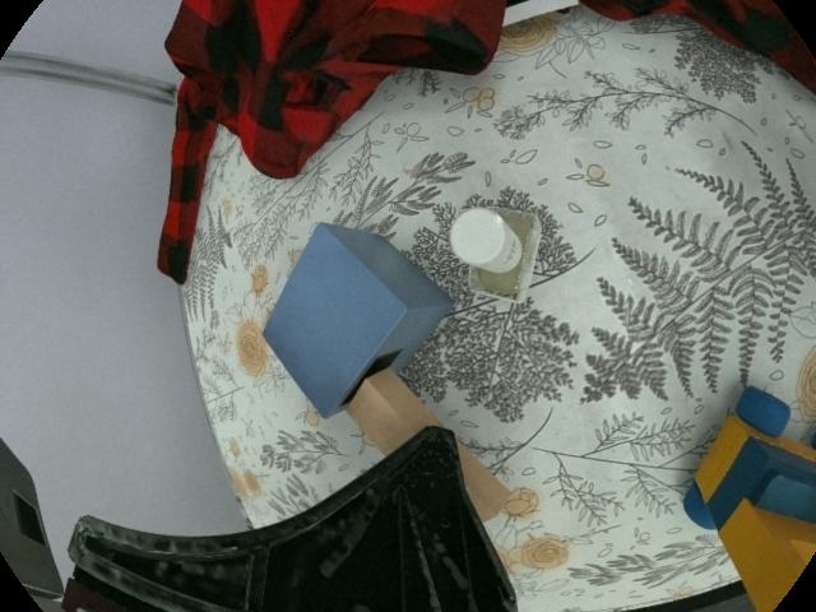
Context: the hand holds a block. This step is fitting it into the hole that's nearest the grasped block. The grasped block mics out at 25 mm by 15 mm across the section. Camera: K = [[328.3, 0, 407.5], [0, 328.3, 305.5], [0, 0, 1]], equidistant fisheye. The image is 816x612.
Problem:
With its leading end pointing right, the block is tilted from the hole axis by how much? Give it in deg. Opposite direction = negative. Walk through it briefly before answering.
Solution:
Leading end at [366, 389]
50 mm back along its center line: [445, 474]
If it were straight, that would be at [445, 473]
The difference has a component of 1.1 px left
At about 2.4 px/mm, that's 1.1 / 2.4 = 0.5 mm
Its tail end leans asin(0.5 / 50) = 1° that way, so its leading end points right
Final answer: 1
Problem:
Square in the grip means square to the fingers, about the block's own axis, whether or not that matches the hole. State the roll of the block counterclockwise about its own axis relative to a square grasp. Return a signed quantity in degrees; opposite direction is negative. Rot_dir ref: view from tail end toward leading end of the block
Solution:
1
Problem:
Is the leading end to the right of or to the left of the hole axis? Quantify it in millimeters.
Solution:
4.8 mm left
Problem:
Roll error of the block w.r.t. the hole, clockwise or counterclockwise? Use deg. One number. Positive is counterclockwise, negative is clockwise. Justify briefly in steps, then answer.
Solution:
Across its leading end, its midline runs from [354, 395] to [377, 383]
Matched to the hole, that would run from [355, 393] to [376, 385]
So it's rolled about 11° counterclockwise
Final answer: 11
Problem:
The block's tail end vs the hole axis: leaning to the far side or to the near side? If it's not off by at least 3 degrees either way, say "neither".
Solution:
neither
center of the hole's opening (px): [371, 378]
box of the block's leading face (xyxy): [345, 366, 389, 410]
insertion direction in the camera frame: [-0.68, -0.66, 0.33]
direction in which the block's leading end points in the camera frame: [-0.67, -0.66, 0.35]
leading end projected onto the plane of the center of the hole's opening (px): [363, 385]
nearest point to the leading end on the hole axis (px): [374, 381]
